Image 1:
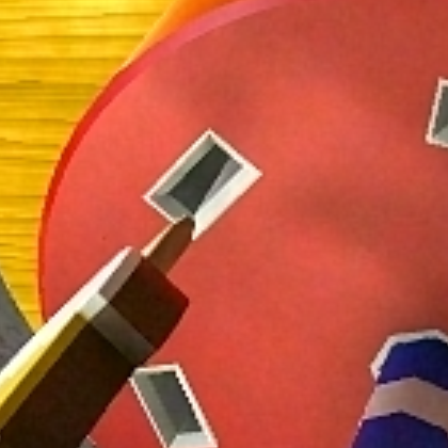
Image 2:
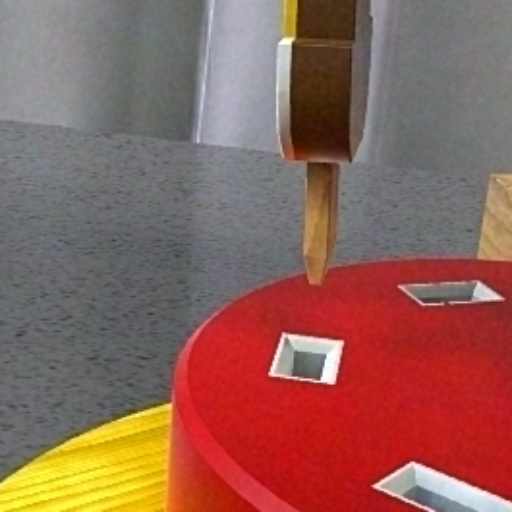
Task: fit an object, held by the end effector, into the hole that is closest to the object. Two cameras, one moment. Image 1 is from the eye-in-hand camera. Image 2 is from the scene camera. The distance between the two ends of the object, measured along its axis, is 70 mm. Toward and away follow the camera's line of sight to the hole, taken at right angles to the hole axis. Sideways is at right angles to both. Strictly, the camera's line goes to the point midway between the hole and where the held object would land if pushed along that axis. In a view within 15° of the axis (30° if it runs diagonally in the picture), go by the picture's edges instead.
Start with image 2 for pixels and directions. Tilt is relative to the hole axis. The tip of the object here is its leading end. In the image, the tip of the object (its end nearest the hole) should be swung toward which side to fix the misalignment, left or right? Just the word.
left
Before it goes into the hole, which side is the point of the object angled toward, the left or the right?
It's angled toward the right.
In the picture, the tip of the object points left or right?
right
